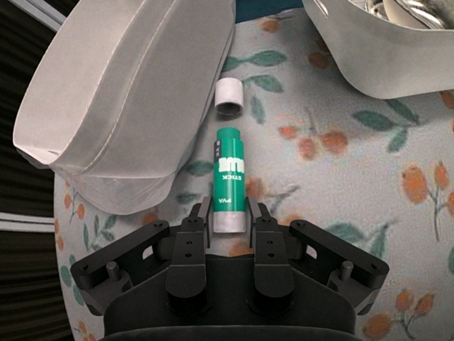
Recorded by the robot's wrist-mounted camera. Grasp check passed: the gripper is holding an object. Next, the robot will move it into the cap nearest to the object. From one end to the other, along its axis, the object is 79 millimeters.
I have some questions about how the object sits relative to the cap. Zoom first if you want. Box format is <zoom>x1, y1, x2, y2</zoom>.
<zoom>120, 90, 290, 260</zoom>
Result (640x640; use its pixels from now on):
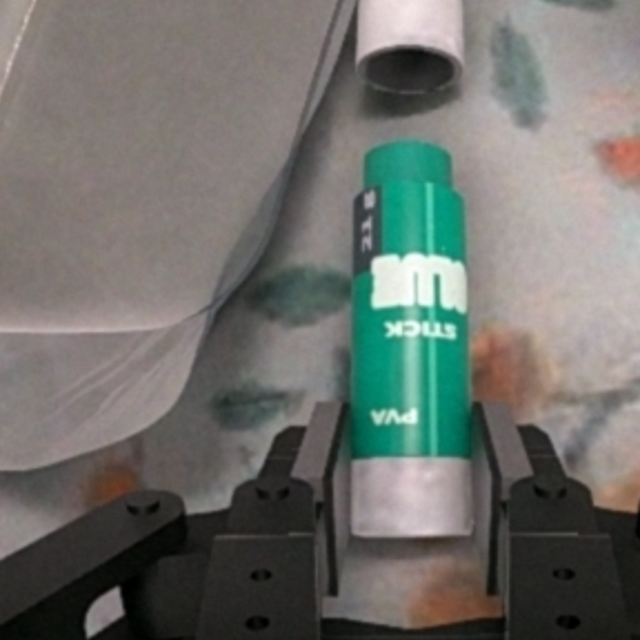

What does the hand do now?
Tilt the object's back end 4° away from the viewer, pivoting on its leading end. Shift the object 2.2 mm toward the viewer. Then push it straight in.

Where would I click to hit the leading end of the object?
(408, 160)

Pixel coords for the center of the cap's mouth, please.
(409, 71)

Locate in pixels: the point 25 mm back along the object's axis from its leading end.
(409, 269)

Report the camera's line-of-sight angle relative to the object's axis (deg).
64

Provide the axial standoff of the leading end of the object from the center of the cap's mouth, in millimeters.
20.8

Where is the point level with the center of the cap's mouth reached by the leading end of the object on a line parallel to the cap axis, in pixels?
(409, 75)

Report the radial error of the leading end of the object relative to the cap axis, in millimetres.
2.2
